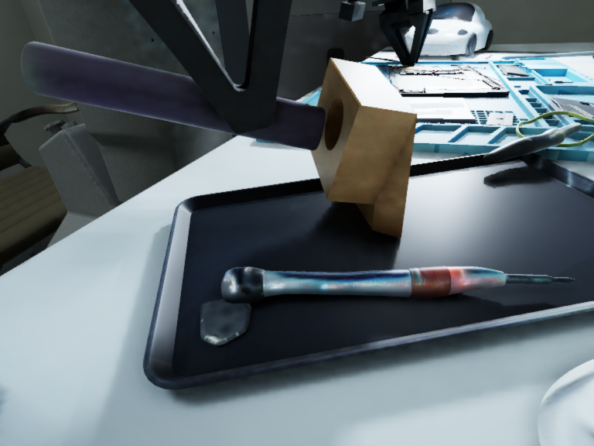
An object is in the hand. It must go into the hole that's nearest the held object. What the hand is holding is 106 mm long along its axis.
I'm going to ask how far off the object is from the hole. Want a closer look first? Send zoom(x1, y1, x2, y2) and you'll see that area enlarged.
zoom(130, 30, 380, 280)
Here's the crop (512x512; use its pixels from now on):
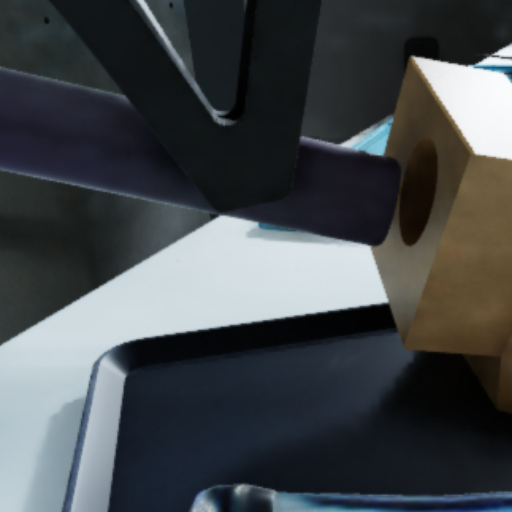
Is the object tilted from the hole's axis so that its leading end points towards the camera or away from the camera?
towards
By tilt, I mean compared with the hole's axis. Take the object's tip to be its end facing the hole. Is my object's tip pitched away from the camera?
No.
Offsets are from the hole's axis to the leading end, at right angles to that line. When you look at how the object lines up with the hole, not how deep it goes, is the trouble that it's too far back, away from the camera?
Yes
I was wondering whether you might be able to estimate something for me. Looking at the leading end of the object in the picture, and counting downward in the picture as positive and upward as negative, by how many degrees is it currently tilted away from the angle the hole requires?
+4°
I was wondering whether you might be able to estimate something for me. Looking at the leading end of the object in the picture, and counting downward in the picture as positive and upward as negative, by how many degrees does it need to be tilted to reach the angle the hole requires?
-4°
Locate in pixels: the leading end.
[388, 204]
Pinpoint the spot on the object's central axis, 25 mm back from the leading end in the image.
[265, 178]
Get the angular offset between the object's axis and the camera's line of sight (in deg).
79
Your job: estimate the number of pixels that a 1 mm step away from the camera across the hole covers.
1.7
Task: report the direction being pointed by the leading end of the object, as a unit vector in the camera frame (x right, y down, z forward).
[0.97, 0.15, 0.18]
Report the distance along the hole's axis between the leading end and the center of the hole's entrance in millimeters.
4.6 mm
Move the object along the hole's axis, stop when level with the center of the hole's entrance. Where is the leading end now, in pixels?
[410, 207]
